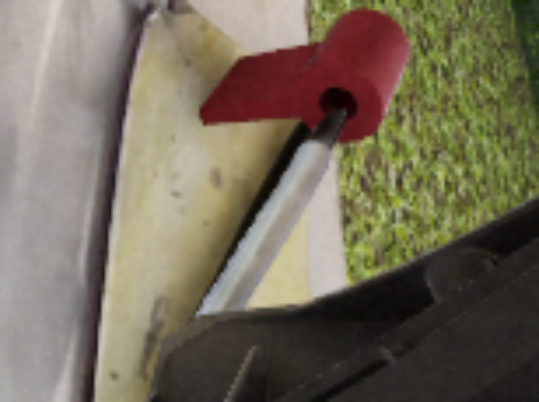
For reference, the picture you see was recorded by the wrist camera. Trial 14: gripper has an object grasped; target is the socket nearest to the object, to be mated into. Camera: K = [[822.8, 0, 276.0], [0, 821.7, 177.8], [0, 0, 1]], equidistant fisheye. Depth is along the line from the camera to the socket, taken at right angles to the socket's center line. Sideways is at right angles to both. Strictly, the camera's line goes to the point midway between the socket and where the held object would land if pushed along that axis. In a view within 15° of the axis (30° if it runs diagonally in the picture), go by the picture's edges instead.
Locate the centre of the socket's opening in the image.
(337, 104)
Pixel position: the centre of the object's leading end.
(340, 111)
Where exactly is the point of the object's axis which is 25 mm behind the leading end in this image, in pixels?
(311, 159)
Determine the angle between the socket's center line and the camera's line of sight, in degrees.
36
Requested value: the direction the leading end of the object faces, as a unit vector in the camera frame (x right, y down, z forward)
[0.39, -0.60, 0.70]
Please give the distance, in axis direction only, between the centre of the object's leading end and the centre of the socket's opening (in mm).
2
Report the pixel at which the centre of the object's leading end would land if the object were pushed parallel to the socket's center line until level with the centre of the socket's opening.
(342, 107)
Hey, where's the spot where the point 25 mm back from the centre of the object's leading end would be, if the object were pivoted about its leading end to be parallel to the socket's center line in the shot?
(316, 159)
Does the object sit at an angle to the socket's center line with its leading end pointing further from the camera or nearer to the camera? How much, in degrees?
2° nearer
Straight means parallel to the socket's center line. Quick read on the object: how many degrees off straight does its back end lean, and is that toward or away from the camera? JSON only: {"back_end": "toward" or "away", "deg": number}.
{"back_end": "away", "deg": 2}
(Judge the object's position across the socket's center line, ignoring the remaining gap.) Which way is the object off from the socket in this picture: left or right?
right
